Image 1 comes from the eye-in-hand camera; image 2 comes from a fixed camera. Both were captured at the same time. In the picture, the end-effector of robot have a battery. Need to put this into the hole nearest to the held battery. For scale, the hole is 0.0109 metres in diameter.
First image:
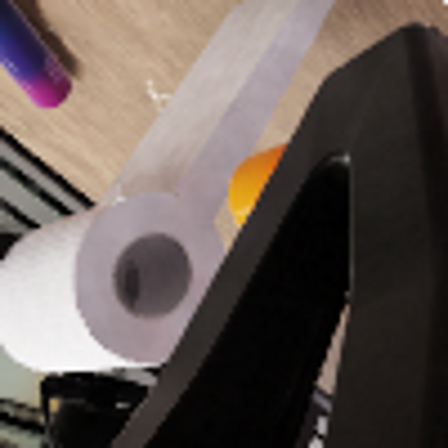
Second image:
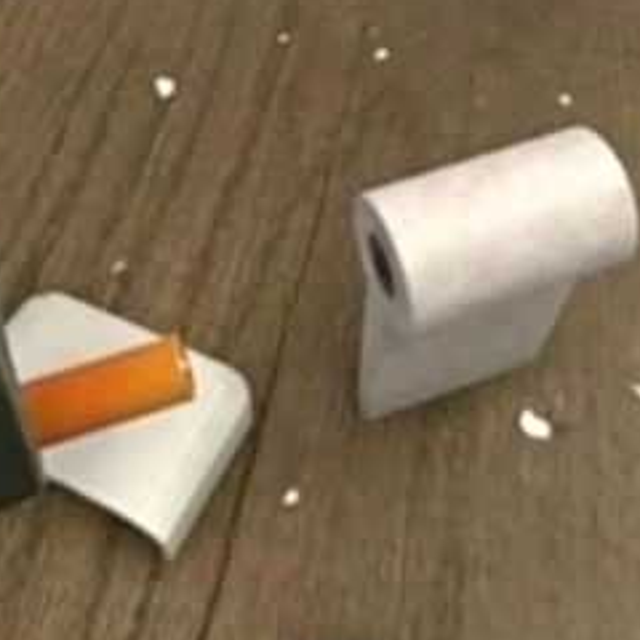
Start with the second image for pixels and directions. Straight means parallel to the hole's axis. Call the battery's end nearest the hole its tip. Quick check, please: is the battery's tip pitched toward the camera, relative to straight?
Yes
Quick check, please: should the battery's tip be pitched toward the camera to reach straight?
No
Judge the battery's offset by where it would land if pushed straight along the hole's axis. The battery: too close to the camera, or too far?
Too far
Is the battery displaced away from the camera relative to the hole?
Yes
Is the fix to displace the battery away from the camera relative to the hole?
No
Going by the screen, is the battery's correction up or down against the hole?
The correction is up on the screen.
